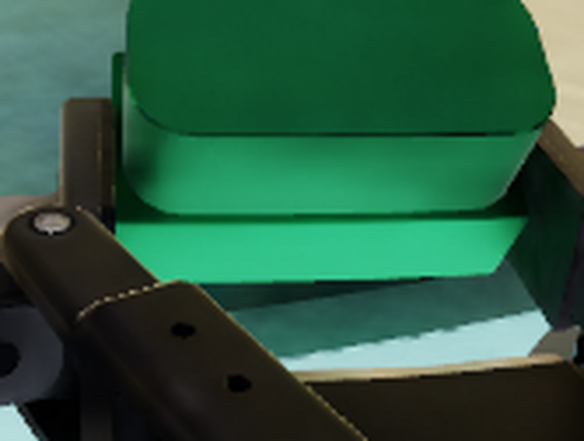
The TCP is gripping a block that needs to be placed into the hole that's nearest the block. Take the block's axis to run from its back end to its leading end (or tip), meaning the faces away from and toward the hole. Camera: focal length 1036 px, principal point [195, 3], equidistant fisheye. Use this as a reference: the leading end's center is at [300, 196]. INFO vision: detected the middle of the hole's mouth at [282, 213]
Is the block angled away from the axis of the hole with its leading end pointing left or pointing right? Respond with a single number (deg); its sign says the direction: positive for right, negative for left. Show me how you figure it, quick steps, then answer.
Leading end at [300, 196]
30 mm back along its center line: [333, 91]
If it were straight, that would be at [331, 88]
The difference has a component of 3.2 px right
At about 6.96 px/mm, that's 3.2 / 6.96 = 0.5 mm
Its back end leans asin(0.5 / 30) = 1° that way, so its leading end points left
=> -1

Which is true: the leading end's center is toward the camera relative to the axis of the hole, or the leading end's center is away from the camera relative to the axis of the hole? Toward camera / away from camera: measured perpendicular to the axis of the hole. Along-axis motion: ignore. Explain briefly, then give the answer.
Leading end at [300, 196], hole at [282, 213]
Gap along the axis ≈ 10.2 mm
Pushed straight in, it lands at [291, 226]
Its miss has a component of 10.0 px toward the camera
Scale that way ≈ 4.88 px/mm
Offset = 10.0 / 4.88 = 2.0 mm
=> Toward

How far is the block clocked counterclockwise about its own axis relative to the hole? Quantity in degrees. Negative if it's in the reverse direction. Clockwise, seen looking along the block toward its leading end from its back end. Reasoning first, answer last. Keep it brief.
Across its leading end, its midline runs from [109, 196] to [478, 193]
Matched to the hole, that would run from [111, 218] to [472, 173]
So it's rolled about 8° clockwise
=> -8

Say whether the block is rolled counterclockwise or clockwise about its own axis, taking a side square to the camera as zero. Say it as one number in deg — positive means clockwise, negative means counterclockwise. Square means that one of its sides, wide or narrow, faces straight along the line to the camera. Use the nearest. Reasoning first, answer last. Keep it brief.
Across its leading end, its midline runs from [109, 196] to [478, 193]
Square to the camera, that would run from [122, 138] to [478, 251]
So it's rolled about 21° counterclockwise
=> -21

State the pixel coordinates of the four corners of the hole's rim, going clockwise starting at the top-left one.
[82, 152], [428, 113], [484, 270], [106, 327]

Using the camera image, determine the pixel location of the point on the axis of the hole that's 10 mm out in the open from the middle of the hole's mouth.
[290, 183]

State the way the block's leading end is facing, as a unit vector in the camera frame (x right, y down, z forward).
[-0.08, 0.65, 0.75]
